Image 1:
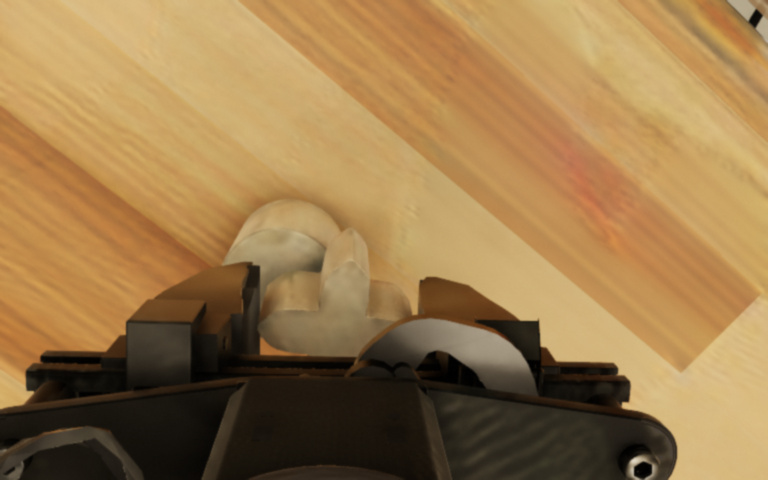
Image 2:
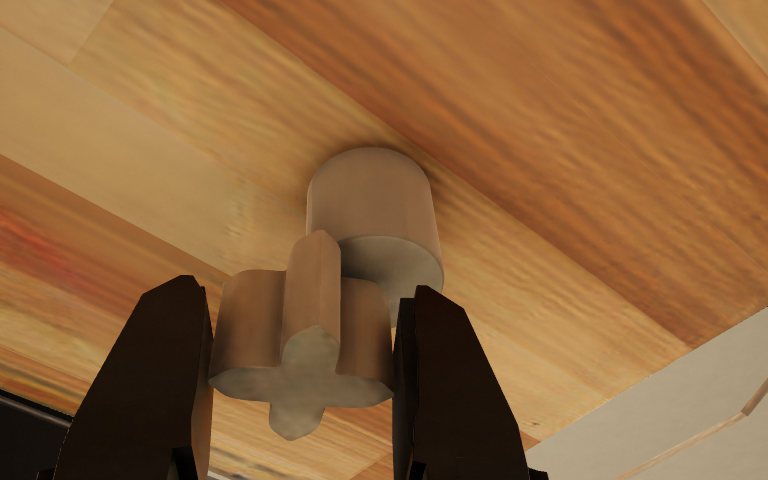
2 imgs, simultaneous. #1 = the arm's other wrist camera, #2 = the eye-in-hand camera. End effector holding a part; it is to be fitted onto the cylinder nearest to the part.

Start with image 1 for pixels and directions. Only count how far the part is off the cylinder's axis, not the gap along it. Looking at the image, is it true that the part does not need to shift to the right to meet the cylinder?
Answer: Yes
